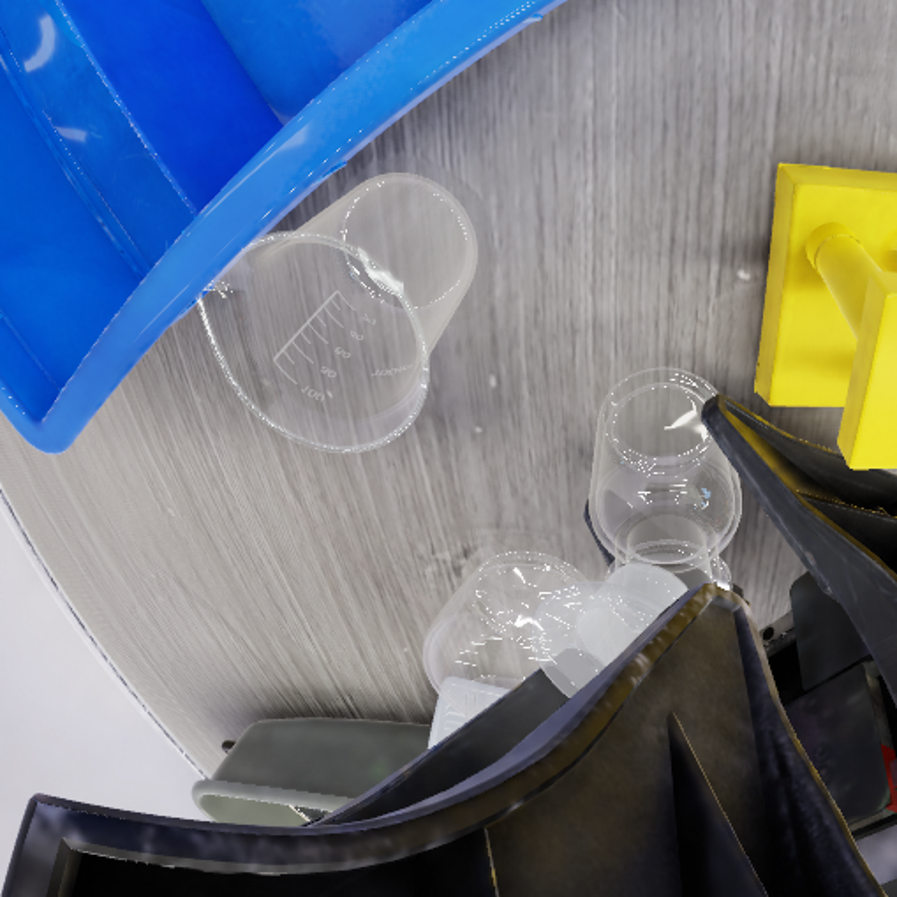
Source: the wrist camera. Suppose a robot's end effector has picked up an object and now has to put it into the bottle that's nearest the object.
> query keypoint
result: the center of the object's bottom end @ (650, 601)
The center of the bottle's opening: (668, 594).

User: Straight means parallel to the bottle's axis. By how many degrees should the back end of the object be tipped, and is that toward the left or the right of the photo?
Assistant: 20°, toward the right.

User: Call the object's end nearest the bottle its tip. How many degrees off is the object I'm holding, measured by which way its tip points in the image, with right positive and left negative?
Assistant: 20°

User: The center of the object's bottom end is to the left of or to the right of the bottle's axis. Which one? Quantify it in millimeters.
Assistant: 4 mm left

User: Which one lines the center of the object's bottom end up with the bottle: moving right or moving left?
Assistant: Right

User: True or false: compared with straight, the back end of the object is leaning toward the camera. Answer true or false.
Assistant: true

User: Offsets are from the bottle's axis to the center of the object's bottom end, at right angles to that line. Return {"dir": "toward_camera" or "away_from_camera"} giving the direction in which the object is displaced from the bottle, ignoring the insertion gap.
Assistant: {"dir": "toward_camera"}

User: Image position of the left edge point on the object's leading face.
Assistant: (606, 591)

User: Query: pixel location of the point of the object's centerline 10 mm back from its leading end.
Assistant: (634, 628)

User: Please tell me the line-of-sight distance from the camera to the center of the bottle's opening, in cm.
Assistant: 17.4 cm

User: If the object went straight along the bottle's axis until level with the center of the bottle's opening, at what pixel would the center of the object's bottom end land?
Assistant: (649, 558)

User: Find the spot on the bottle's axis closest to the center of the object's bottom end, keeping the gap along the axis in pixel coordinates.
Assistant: (669, 635)

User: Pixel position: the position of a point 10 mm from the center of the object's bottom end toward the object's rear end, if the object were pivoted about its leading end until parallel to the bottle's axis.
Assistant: (650, 635)
